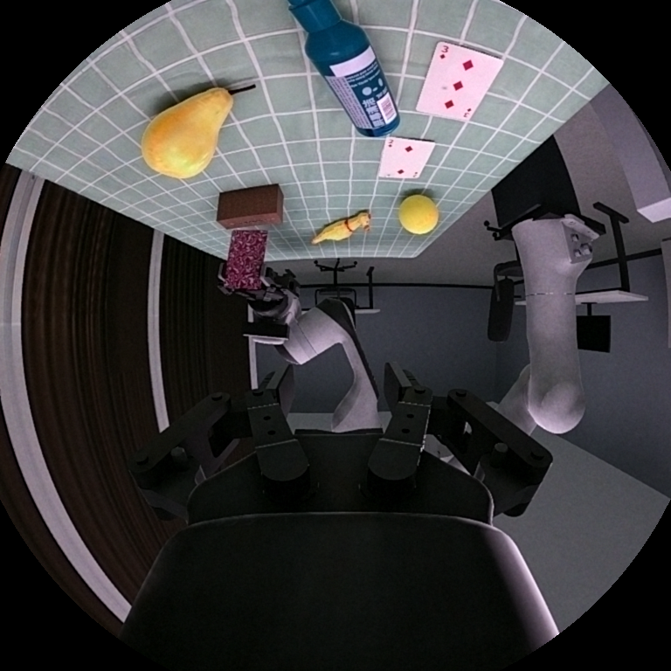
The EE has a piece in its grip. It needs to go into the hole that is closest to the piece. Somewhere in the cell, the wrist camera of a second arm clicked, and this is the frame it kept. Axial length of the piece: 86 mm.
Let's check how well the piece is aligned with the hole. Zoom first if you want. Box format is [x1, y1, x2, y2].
[180, 210, 290, 320]
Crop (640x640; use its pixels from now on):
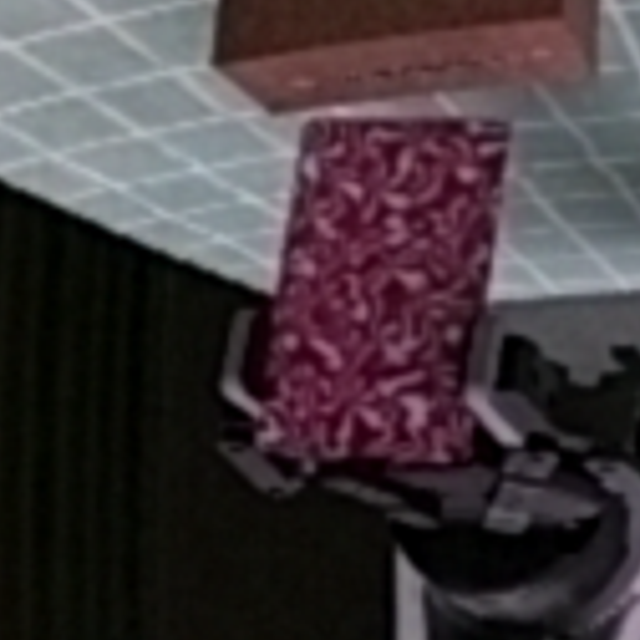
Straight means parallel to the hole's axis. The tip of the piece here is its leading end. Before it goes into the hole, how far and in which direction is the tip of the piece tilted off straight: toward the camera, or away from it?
3° toward the camera
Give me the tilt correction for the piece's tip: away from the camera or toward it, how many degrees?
Away from the camera, 3°
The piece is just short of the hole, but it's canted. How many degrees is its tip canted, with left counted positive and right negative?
-6°
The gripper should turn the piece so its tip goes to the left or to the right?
So the tip goes to the left.
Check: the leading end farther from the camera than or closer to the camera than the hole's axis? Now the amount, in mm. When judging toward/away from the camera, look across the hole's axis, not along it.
Hard to tell from this view: probably between 15 mm closer and 1 mm closer. A closer look or another angle would help.
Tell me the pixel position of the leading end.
[407, 115]
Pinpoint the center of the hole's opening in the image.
[419, 69]
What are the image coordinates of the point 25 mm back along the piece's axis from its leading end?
[392, 210]
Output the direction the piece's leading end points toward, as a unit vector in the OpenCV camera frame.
[0.09, -0.99, -0.06]
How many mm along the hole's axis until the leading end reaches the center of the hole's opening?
16 mm
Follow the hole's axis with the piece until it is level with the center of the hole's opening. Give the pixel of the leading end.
[411, 58]
